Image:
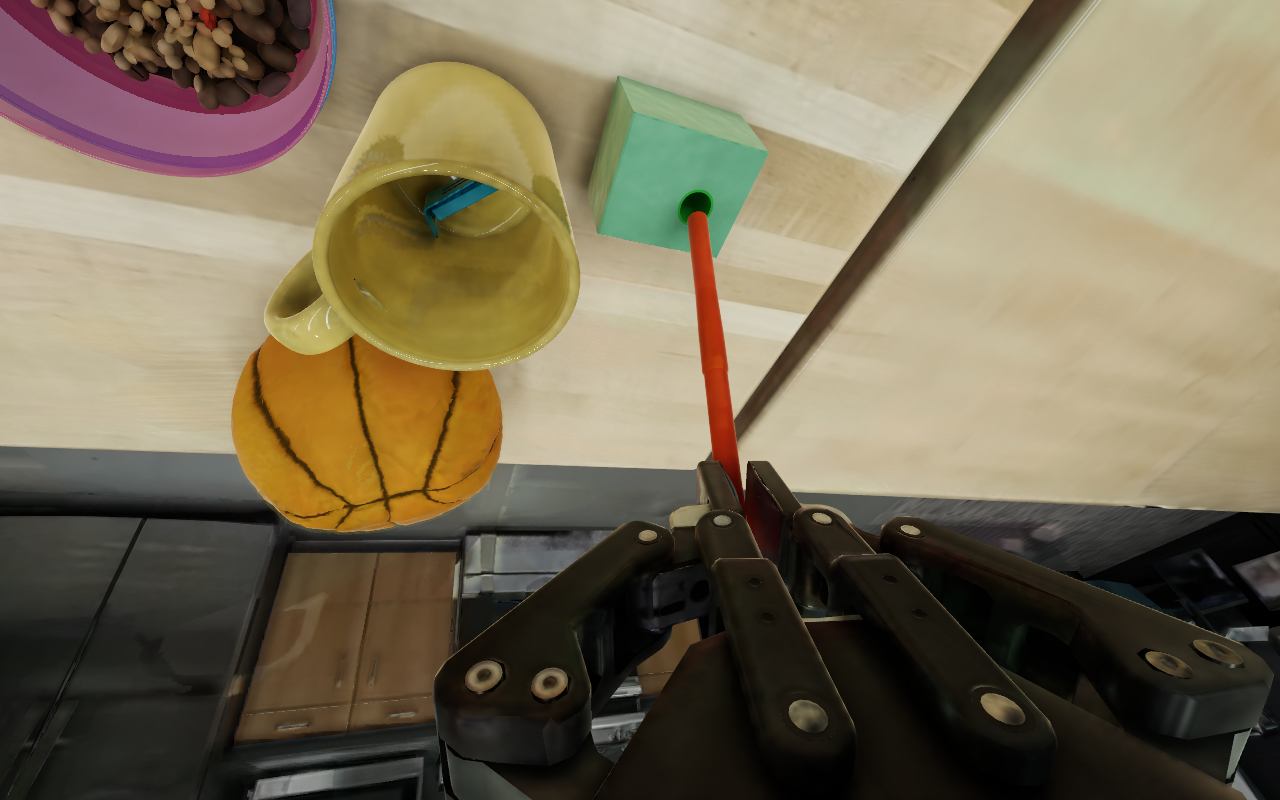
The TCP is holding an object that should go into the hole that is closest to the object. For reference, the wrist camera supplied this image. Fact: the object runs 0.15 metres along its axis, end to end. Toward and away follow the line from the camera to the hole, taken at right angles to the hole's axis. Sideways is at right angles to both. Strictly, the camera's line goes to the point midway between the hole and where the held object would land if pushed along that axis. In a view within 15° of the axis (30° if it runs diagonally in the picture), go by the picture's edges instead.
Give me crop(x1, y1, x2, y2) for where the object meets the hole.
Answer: crop(640, 140, 760, 260)
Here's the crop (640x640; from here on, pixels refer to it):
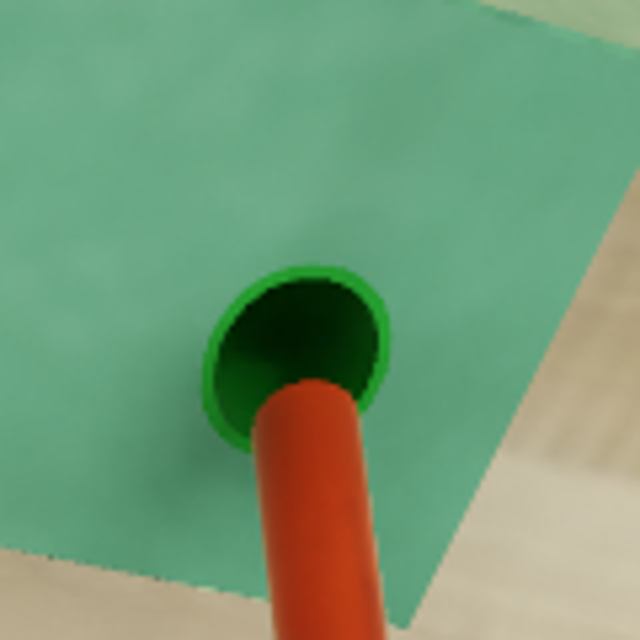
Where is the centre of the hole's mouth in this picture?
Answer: [295, 363]
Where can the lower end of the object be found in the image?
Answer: [304, 428]
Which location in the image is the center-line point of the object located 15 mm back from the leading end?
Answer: [319, 553]
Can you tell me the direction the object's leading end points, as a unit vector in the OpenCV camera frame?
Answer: [-0.03, -0.87, 0.50]
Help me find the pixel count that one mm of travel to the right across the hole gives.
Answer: 11.8
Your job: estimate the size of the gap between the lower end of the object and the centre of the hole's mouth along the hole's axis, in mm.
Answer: 9.7 mm
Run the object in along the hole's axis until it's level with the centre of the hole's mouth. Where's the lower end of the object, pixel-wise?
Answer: [277, 369]
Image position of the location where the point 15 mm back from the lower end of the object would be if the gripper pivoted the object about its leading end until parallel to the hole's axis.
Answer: [350, 524]
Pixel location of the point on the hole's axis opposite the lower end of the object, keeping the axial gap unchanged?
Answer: [323, 421]
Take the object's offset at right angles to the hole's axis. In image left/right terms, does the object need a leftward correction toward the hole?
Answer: No
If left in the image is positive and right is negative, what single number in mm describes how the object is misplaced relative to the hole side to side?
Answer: +1.7 mm
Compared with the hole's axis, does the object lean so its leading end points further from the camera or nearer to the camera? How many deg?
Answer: Nearer, 5 degrees
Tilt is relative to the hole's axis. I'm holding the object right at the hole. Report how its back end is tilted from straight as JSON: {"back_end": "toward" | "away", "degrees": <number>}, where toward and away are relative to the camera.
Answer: {"back_end": "away", "degrees": 5}
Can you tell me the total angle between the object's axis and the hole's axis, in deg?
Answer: 14 degrees
